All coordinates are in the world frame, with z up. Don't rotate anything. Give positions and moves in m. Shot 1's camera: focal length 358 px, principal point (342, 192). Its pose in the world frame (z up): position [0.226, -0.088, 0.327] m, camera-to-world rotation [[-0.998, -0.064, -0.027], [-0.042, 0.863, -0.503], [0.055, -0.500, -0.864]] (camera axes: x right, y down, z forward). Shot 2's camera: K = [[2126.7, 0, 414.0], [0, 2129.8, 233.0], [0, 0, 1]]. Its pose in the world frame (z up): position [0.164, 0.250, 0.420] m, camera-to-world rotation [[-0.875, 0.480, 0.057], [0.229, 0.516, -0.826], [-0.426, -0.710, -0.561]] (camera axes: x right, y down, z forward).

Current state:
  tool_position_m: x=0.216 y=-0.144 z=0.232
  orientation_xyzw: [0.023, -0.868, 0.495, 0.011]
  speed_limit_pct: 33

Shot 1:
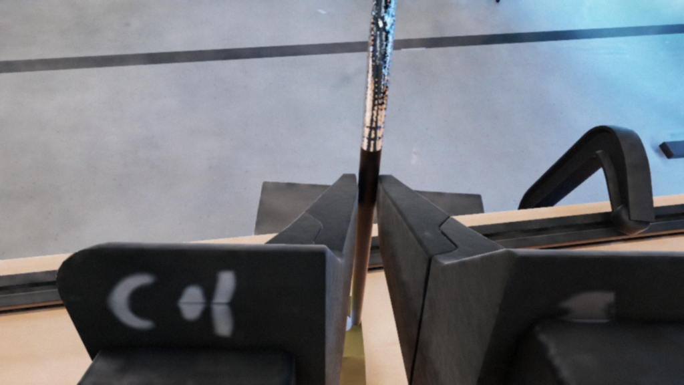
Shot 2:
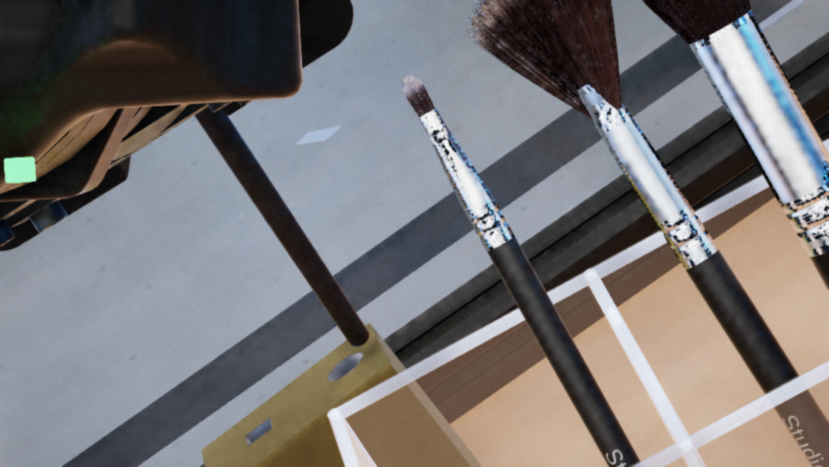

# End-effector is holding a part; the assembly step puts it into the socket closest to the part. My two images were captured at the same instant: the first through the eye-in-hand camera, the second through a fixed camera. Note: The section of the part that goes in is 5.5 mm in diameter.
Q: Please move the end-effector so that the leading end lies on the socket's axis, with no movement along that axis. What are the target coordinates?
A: x=0.222 y=-0.145 z=0.231
